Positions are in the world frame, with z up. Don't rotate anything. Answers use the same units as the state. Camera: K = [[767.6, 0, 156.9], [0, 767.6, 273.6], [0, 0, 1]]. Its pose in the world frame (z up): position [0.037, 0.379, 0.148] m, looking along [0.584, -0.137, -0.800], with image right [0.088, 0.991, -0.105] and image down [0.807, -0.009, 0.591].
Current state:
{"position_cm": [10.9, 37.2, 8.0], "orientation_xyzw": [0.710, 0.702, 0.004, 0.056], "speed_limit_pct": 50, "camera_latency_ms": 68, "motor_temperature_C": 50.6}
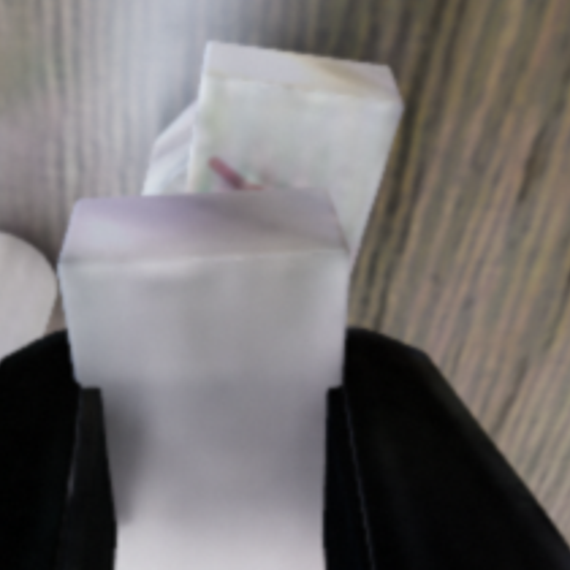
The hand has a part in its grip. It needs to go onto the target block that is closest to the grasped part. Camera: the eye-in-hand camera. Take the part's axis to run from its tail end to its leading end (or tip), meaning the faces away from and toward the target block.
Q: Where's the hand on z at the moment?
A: 8.0
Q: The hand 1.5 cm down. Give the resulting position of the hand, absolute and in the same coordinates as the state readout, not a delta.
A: [10.9, 37.2, 6.5]
